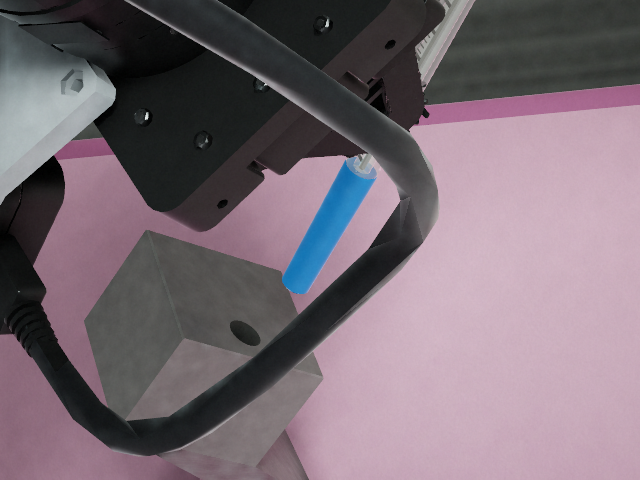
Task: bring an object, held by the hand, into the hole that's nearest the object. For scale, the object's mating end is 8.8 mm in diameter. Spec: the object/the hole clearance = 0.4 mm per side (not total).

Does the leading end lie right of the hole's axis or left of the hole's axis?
Right
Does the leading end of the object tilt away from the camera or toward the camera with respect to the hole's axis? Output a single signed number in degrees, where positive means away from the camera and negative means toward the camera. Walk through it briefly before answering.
Leading end at [294, 285]
50 mm back along its center line: [377, 140]
If it were straight, that would be at [399, 143]
The difference has a component of 8.9 px toward the camera
At about 1.55 px/mm, that's 8.9 / 1.55 = 5.7 mm
Its back end leans asin(5.7 / 50) = 7° that way, so its leading end points away from the camera
=> 7
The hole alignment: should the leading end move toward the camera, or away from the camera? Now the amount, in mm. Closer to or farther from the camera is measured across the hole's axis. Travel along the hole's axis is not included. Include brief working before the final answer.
Leading end at [294, 285], hole at [245, 333]
Gap along the axis ≈ 23.2 mm
Pushed straight in, it lands at [248, 347]
Its miss has a component of 10.0 px toward the camera
Scale that way ≈ 1.86 px/mm
Offset = 10.0 / 1.86 = 5.4 mm
=> Away, 5.4 mm
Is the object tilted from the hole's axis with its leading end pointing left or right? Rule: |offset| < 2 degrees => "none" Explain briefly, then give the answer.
Leading end at [294, 285]
50 mm back along its center line: [377, 140]
If it were straight, that would be at [399, 143]
The difference has a component of 20.0 px left
At about 4.02 px/mm, that's 20.0 / 4.02 = 5.0 mm
Its back end leans asin(5.0 / 50) = 6° that way, so its leading end points right
=> Right
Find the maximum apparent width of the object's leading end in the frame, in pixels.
30 px
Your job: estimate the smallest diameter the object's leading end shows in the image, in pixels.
17 px
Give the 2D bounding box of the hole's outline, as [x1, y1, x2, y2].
[229, 320, 260, 345]
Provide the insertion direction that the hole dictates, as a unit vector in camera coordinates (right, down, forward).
[-0.53, 0.72, 0.44]
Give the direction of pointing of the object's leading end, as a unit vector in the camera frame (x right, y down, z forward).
[-0.42, 0.73, 0.54]
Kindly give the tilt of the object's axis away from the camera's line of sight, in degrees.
56 degrees
